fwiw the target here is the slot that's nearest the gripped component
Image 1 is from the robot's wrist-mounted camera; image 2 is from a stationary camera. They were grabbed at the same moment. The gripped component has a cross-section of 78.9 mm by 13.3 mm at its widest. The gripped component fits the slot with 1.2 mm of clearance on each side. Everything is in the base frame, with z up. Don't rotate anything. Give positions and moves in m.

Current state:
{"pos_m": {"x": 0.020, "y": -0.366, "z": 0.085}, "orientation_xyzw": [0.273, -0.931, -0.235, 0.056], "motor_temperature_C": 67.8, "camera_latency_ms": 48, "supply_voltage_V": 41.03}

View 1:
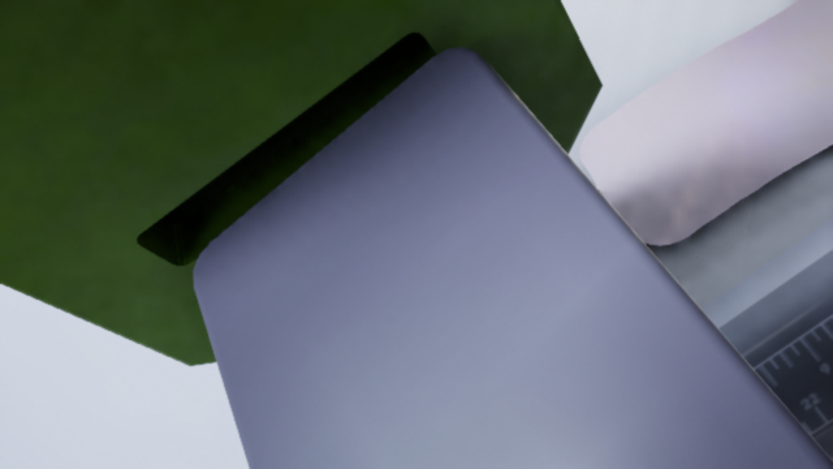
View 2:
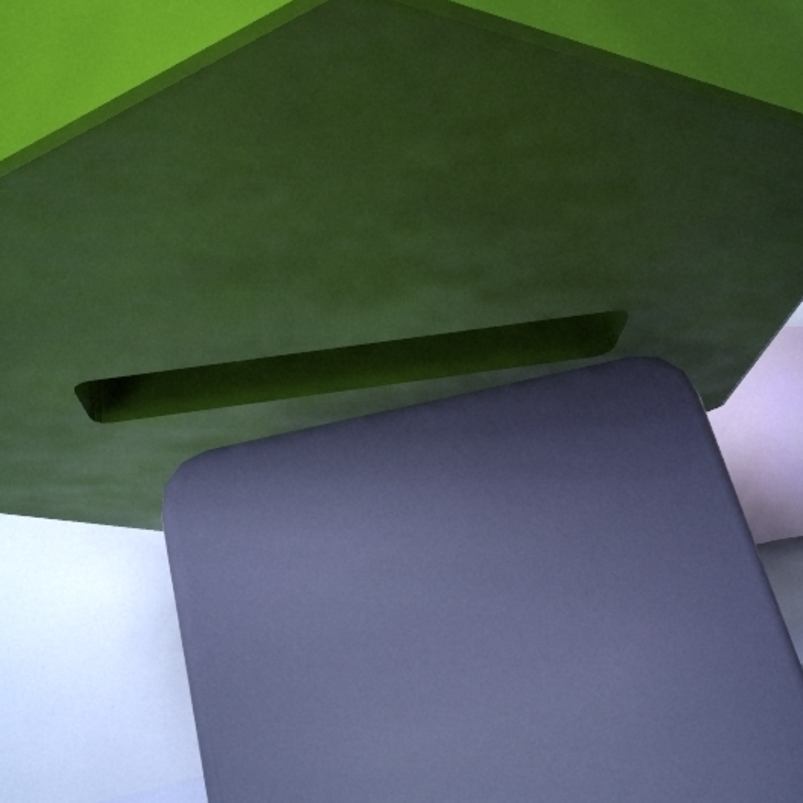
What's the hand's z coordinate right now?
0.085 m
